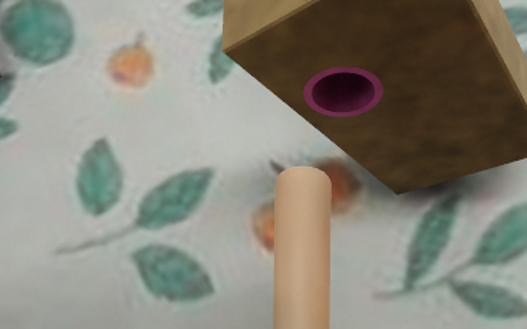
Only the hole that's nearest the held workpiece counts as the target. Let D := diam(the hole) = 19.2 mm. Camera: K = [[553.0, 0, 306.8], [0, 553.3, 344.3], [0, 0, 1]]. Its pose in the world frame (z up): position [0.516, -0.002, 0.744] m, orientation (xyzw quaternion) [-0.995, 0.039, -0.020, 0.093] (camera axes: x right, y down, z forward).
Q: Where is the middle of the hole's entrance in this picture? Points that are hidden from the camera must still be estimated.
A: (343, 93)
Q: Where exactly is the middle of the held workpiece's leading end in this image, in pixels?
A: (303, 169)
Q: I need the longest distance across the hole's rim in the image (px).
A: 63
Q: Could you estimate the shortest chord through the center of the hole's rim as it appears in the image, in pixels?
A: 40
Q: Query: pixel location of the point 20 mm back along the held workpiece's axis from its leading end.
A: (302, 241)
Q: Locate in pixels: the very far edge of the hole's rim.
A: (342, 112)
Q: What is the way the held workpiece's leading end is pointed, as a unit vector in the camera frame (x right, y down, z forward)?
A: [0.01, -1.00, 0.06]
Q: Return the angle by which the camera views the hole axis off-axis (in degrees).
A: 55
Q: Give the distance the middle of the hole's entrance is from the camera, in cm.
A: 18.5 cm
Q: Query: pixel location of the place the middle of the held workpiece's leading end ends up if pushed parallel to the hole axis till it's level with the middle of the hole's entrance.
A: (303, 70)
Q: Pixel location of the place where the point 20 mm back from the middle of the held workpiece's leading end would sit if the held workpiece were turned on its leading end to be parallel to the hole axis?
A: (302, 238)
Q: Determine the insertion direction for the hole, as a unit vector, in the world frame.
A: [0.09, 1.00, 0.00]
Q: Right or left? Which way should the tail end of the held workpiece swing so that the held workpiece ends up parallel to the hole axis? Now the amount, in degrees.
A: 1 degree right
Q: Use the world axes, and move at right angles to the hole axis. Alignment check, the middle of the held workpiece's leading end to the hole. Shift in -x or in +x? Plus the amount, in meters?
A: 0.0122 m +x
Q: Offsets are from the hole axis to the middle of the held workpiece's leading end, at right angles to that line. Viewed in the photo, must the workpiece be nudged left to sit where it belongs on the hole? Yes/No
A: No
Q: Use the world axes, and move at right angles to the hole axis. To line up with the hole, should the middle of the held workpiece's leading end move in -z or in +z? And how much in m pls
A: 0.0099 m -z
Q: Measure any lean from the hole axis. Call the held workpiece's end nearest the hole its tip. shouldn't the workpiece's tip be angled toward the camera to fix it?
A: no
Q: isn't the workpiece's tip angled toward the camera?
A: yes
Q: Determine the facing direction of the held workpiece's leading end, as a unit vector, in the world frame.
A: [0.09, 0.99, 0.13]
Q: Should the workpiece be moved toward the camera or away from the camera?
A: away from the camera
